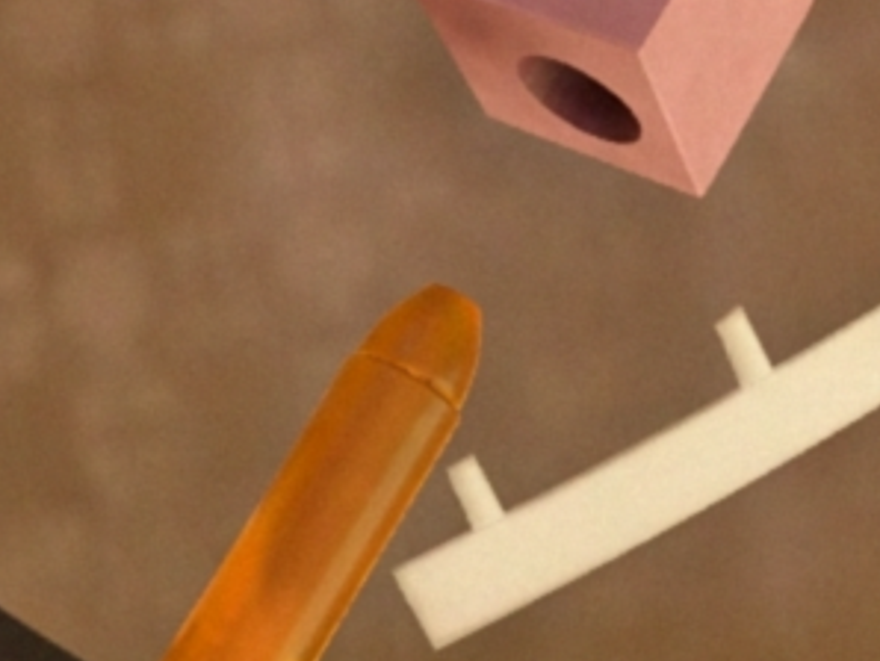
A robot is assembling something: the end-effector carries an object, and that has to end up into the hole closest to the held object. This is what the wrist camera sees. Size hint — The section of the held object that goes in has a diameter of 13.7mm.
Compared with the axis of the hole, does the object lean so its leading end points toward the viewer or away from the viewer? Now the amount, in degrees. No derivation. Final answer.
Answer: Away, 4.2 degrees

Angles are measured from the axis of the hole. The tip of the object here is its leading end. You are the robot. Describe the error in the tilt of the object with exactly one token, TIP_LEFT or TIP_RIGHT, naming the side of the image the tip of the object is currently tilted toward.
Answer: TIP_LEFT

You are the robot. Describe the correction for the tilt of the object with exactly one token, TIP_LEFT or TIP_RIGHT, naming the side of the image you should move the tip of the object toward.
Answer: TIP_RIGHT

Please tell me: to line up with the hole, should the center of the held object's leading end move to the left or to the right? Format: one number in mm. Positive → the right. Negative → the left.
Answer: 0
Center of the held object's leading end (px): (455, 298)
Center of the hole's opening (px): (578, 100)
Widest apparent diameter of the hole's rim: 144 px
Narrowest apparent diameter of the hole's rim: 52 px
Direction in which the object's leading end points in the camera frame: [0.49, -0.75, 0.45]
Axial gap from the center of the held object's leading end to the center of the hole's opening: 27 mm
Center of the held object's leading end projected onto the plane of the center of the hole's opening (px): (581, 101)
